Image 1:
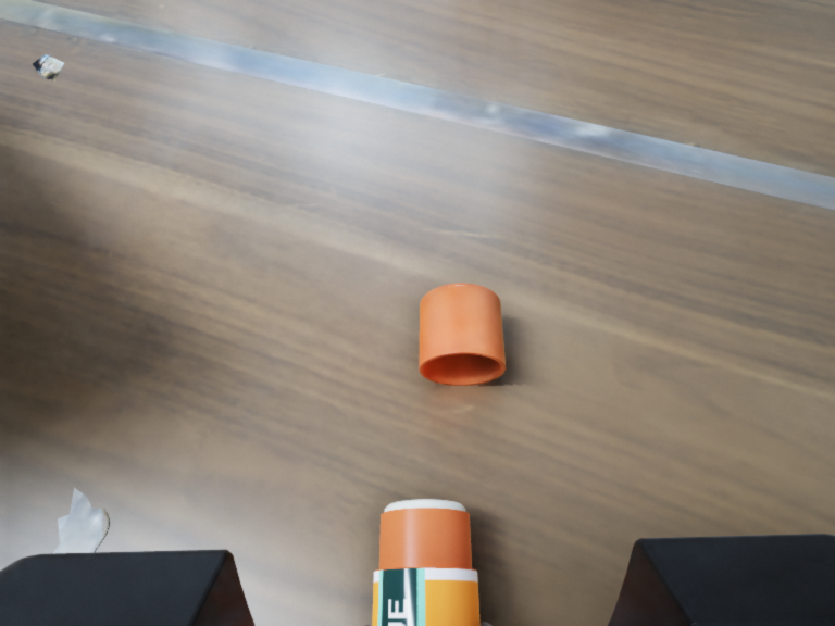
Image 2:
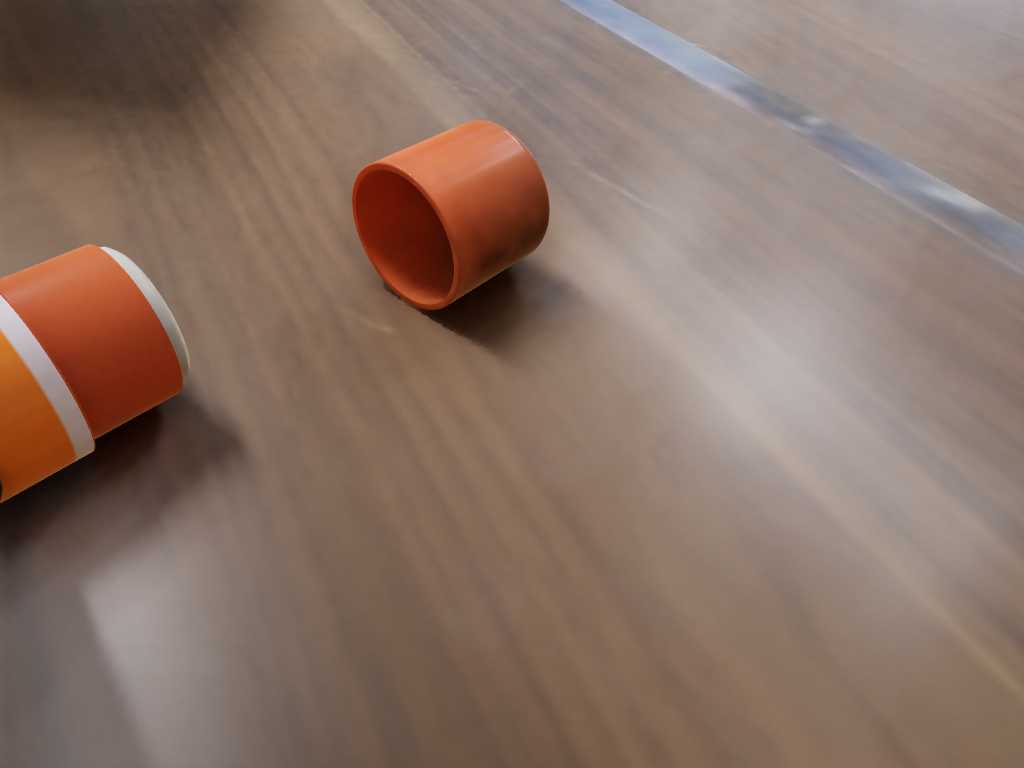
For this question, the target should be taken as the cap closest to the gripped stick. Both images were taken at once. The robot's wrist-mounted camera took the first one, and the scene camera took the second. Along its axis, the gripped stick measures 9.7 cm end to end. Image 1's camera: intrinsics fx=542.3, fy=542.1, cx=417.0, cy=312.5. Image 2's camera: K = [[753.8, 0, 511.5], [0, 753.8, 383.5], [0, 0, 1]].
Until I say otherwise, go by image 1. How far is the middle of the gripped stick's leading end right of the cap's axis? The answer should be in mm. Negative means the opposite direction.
-11.7
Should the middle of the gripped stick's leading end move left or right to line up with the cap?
Right
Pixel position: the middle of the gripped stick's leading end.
x=424, y=506
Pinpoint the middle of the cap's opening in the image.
x=462, y=370
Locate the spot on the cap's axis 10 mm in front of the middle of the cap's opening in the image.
x=463, y=400
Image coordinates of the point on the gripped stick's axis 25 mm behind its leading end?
x=425, y=607
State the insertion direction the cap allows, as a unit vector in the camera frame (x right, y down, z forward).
[0.01, -0.88, 0.48]
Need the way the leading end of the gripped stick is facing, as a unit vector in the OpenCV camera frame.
[0.00, -0.87, 0.49]
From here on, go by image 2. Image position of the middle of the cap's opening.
x=402, y=239
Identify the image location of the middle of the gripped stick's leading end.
x=147, y=314
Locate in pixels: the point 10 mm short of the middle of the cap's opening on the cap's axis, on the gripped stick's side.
x=358, y=263
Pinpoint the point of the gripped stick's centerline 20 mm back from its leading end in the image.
x=10, y=379
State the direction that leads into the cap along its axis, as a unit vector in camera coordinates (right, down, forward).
[0.66, -0.50, 0.56]
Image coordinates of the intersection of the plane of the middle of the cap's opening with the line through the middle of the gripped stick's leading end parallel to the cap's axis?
x=358, y=213
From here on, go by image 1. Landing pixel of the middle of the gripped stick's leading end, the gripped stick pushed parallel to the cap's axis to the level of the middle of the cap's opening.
x=425, y=370
